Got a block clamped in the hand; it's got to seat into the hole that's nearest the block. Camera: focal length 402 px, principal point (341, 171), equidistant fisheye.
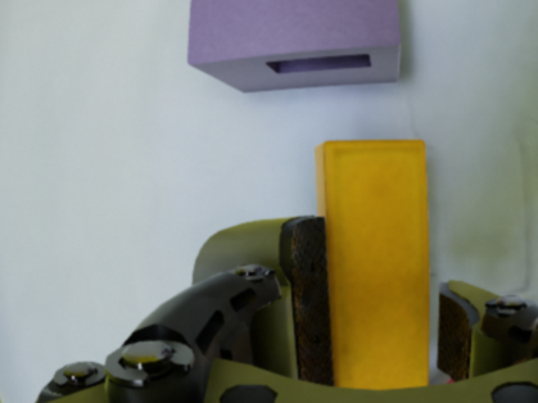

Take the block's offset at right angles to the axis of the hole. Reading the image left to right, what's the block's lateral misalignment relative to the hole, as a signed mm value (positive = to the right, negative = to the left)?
+13.7 mm
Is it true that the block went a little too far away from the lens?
No
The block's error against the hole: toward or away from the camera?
Toward
